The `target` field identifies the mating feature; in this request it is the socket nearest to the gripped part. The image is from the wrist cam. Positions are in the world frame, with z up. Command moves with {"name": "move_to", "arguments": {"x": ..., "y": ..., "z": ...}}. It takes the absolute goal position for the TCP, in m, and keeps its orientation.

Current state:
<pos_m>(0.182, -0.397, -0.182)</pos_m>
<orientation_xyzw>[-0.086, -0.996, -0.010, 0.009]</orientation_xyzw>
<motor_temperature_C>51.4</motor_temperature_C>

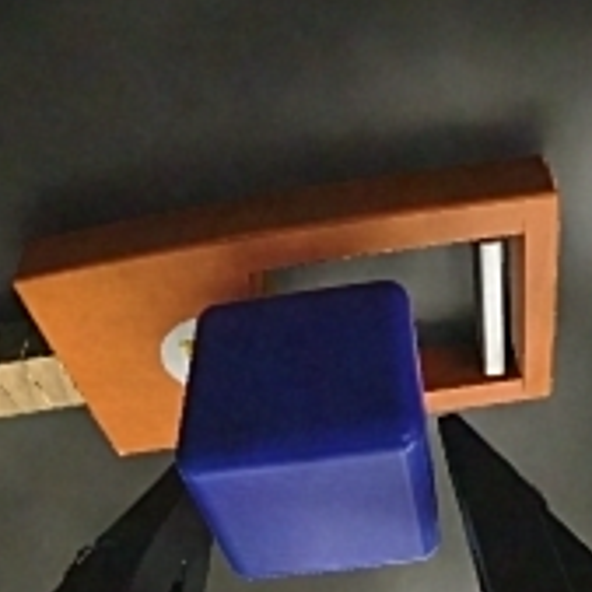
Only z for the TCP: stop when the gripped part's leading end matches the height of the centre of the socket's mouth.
{"name": "move_to", "arguments": {"x": 0.182, "y": -0.397, "z": -0.191}}
